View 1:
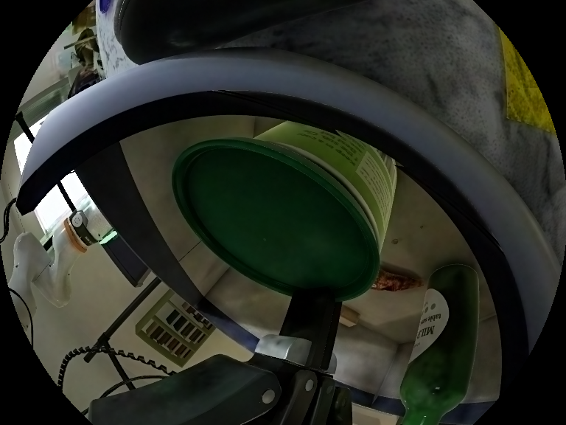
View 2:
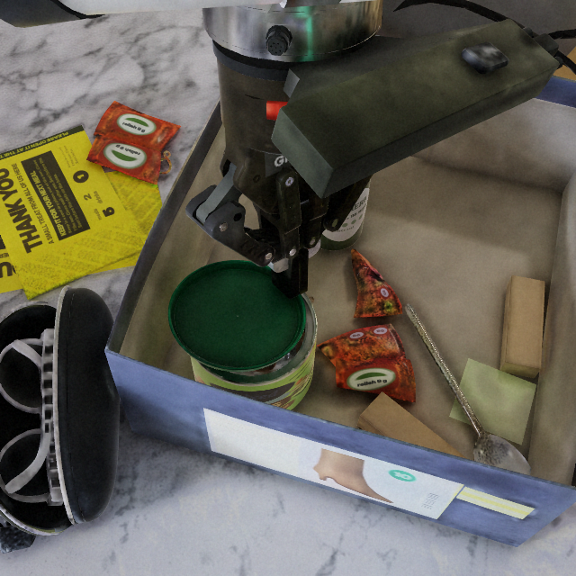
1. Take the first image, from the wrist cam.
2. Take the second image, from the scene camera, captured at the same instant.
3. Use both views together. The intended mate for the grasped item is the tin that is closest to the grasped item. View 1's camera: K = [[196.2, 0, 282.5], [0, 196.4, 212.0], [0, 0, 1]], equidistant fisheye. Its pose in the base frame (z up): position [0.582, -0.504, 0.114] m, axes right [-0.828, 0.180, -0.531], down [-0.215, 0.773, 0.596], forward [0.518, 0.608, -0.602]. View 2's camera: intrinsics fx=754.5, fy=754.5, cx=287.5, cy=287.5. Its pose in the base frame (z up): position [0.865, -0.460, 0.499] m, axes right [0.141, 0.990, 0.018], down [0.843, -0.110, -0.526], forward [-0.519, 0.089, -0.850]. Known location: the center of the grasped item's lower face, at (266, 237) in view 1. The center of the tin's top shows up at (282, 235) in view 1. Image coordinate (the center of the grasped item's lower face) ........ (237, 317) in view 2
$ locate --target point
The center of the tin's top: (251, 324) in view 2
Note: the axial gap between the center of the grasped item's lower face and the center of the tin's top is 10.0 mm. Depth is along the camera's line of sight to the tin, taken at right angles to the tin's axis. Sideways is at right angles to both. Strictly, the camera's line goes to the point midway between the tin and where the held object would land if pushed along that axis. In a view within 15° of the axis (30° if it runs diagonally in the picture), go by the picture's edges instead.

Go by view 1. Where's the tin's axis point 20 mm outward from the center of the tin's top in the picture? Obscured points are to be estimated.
(255, 268)

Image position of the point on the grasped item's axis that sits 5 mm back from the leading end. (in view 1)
(260, 247)

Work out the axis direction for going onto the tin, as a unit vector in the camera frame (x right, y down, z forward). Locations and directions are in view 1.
[0.53, -0.60, 0.60]

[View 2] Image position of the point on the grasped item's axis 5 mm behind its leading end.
(237, 312)

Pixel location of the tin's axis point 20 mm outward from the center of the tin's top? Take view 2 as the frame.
(250, 308)

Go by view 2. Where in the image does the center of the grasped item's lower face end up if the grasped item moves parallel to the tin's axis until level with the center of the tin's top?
(238, 324)

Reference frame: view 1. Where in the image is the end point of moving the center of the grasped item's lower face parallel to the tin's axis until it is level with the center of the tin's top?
(279, 221)

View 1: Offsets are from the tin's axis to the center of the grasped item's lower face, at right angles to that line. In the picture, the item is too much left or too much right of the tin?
Too much left

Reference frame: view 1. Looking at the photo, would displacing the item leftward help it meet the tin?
No

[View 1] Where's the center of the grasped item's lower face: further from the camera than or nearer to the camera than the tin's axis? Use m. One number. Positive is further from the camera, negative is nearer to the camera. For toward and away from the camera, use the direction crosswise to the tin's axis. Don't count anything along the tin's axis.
-0.0075

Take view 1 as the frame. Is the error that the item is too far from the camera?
No

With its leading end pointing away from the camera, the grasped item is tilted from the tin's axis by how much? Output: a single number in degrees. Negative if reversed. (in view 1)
0.0

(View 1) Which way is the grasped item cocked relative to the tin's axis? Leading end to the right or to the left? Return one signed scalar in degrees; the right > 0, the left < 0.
-8.2

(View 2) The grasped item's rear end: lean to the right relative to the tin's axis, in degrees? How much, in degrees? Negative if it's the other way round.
+4.6

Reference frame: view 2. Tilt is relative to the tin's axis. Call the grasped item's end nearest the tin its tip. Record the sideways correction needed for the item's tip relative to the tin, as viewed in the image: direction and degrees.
Right, 4.6°
